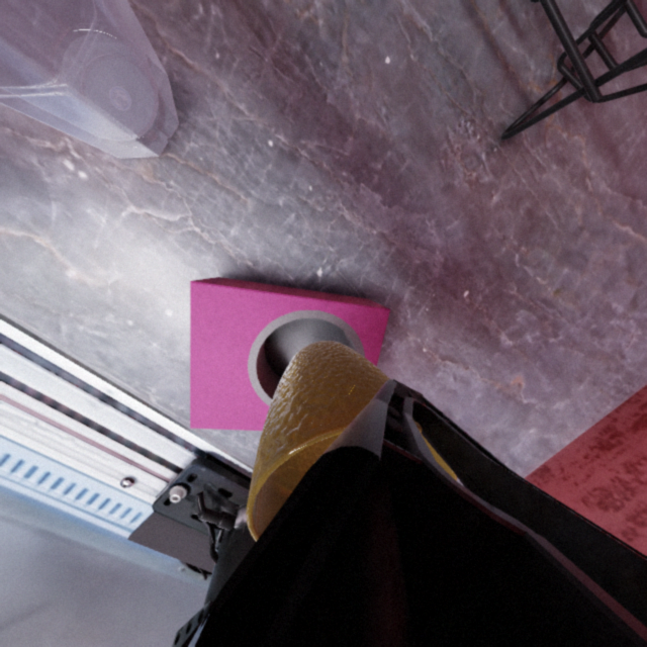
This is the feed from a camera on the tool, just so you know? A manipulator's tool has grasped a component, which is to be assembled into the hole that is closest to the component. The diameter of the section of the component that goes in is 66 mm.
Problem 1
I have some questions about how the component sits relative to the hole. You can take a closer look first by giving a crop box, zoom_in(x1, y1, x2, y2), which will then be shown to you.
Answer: zoom_in(240, 230, 480, 470)
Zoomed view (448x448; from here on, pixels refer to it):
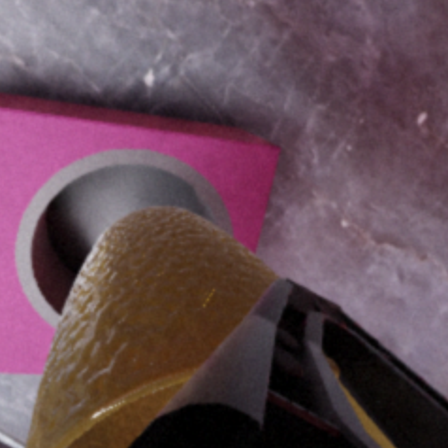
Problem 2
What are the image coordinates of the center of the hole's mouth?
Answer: (128, 255)
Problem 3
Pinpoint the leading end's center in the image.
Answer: (157, 265)
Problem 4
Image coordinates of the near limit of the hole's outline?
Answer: (110, 165)
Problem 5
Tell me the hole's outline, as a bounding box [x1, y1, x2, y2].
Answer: [31, 164, 220, 336]
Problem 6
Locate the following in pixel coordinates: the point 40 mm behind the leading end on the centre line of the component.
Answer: (178, 348)
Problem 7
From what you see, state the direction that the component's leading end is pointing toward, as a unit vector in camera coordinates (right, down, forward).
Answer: [-0.14, -0.35, 0.93]
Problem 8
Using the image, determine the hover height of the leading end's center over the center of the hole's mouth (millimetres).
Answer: 3.0 mm
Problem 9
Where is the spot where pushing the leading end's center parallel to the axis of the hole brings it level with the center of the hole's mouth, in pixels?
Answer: (156, 261)
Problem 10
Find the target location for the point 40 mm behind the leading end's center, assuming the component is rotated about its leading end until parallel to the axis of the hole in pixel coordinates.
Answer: (175, 337)
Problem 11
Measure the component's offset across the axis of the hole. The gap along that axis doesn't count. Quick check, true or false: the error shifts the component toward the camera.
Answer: False
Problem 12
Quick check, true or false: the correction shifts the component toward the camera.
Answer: True
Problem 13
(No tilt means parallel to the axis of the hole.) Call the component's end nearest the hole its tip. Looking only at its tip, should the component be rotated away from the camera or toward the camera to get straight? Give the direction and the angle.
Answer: Away from the camera, 5°
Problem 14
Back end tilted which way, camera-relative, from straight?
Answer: Away from the camera.
